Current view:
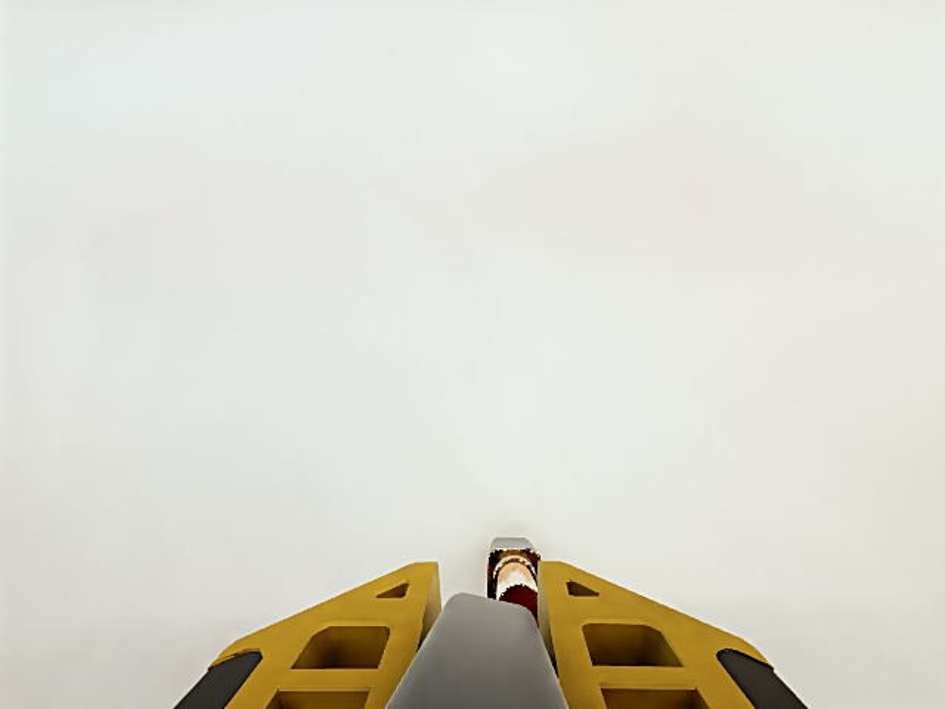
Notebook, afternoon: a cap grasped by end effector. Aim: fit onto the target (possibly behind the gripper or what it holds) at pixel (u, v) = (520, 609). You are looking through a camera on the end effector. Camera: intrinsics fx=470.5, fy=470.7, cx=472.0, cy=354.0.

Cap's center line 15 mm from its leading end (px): (481, 682)
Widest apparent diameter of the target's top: 54 px
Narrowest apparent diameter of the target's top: 48 px
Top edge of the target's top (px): (519, 583)
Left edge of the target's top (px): (496, 609)
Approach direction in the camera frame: [0.06, 0.30, 0.95]
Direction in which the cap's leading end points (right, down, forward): [0.05, 0.33, 0.94]

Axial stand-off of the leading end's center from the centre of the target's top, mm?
Can't tell exactly when looking along the axis: probably 15 to 26 mm. A look from the side would help.
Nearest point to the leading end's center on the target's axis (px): (524, 634)
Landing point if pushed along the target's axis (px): (487, 623)

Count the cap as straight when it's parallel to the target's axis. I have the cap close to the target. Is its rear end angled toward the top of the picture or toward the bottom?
Top

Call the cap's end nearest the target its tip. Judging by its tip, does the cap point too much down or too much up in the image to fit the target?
down

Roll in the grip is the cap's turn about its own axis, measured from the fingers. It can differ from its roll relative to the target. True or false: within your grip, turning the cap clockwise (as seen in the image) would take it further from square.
True

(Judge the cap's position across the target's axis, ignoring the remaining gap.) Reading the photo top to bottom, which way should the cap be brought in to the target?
Toward the top

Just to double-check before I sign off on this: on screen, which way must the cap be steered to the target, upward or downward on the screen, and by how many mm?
Upward, 2 mm

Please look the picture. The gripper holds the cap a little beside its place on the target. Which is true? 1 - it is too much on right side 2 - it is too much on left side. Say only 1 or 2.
2

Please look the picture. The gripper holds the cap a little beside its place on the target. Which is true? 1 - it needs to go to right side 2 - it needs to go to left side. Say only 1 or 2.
1
